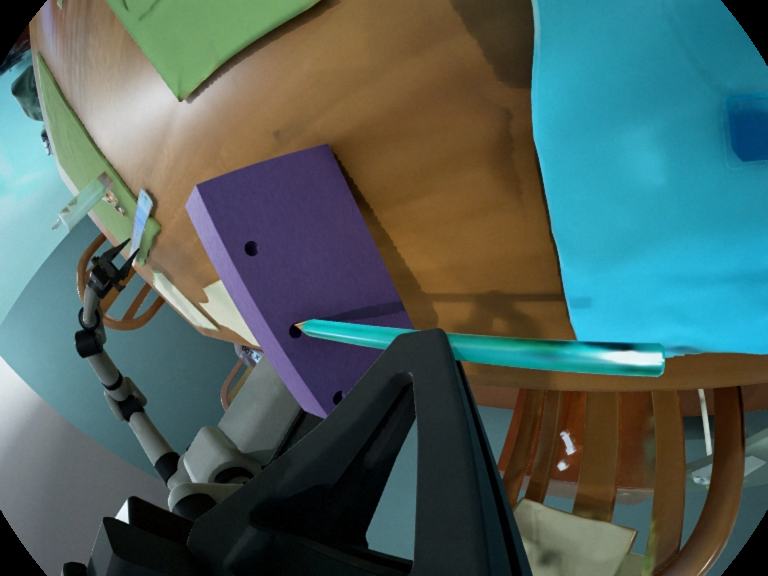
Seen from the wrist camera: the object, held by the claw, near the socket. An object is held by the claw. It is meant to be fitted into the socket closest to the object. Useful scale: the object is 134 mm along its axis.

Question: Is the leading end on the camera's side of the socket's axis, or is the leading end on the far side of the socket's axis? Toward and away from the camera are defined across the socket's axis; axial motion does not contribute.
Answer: camera's side
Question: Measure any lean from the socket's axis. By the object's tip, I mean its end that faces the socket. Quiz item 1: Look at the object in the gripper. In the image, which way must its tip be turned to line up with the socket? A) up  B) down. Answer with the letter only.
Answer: B
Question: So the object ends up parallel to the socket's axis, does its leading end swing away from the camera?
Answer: yes
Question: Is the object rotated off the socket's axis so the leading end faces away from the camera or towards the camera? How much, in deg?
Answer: 2° towards
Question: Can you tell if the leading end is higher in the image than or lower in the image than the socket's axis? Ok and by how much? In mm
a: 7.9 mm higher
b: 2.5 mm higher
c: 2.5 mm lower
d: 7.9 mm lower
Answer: b
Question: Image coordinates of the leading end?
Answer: [294, 324]
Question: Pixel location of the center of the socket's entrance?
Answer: [296, 330]
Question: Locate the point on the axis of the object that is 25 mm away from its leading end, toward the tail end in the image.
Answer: [327, 330]
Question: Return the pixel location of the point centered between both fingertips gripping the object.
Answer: [427, 340]
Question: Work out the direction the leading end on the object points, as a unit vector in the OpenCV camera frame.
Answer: [-0.74, 0.01, 0.68]
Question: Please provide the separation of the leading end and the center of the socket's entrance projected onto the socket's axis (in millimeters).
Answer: 1.1
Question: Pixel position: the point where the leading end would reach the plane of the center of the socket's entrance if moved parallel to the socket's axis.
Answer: [293, 324]
